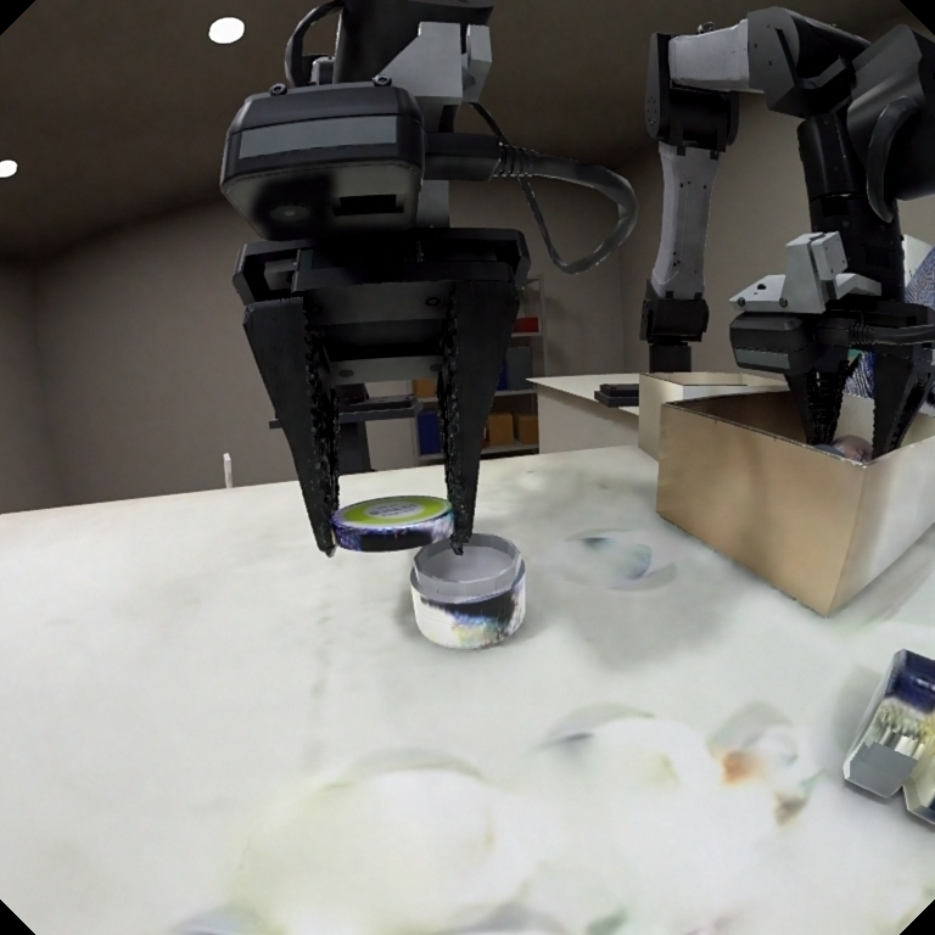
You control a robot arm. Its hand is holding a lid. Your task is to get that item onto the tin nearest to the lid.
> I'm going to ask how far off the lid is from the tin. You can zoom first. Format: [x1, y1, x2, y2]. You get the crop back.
[200, 360, 590, 750]
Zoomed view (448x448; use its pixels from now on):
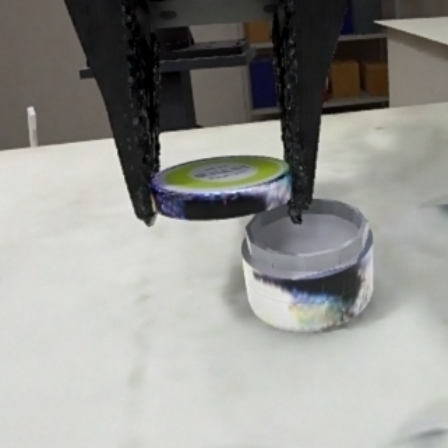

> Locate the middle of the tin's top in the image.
(306, 224)

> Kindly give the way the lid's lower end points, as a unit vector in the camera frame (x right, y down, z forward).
[0.06, 0.98, 0.17]

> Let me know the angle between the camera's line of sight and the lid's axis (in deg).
73°

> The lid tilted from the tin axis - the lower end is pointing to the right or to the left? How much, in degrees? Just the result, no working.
left, 2°

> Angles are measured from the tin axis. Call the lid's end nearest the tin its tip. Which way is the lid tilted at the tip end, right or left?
Left

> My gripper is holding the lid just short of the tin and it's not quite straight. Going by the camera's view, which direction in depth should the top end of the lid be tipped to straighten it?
Toward the camera

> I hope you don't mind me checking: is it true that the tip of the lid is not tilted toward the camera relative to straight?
No

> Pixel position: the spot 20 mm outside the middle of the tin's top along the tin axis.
(301, 159)

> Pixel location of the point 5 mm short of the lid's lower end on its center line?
(221, 178)

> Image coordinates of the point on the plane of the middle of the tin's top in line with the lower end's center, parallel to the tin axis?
(228, 231)

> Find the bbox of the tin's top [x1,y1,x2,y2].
[246, 198, 366, 256]

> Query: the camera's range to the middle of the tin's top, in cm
14.6 cm

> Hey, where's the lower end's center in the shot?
(223, 195)
